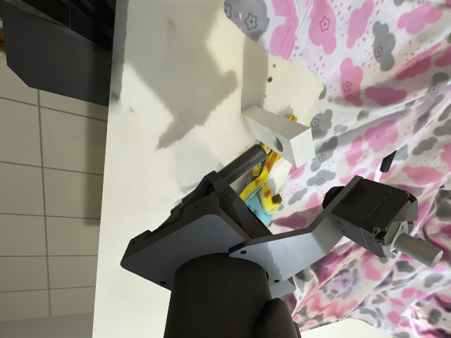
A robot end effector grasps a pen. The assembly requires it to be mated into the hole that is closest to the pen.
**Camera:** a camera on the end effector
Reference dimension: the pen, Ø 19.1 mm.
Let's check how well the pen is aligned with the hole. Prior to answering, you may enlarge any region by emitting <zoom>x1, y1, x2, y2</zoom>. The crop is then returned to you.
<zoom>210, 110, 310, 210</zoom>
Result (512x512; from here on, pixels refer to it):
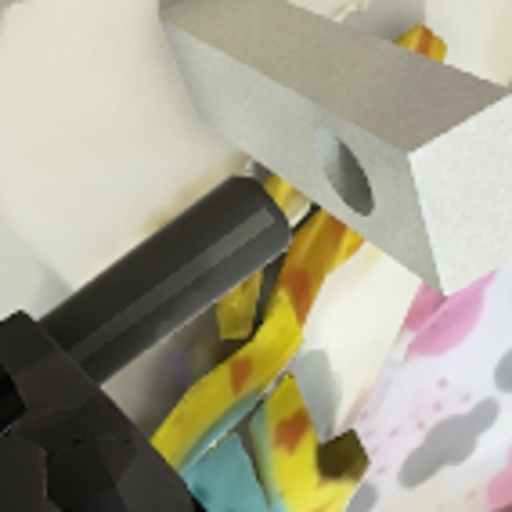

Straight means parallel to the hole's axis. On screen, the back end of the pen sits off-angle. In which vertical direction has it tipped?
Down

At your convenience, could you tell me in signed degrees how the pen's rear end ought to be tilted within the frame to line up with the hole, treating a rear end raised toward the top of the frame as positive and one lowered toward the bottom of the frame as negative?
+6.2°

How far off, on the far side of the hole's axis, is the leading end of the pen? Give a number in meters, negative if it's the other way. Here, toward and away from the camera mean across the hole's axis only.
-0.0010

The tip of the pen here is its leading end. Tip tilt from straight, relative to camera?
8.0° toward the camera.

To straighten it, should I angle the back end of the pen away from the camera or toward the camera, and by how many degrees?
Toward the camera, 8.0 degrees

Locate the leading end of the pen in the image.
[270, 202]

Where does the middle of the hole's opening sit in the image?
[343, 172]

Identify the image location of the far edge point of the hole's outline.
[328, 180]

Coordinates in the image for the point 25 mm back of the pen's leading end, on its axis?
[171, 276]

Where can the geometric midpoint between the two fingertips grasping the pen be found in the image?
[33, 364]

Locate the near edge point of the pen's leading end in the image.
[275, 200]

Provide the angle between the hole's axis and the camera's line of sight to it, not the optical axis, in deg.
70.4

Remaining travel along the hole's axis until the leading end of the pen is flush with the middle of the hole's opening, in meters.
0.0163 m

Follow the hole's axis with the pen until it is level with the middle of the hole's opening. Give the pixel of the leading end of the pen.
[339, 162]

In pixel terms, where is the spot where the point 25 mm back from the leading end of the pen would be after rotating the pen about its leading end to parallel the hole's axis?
[165, 264]
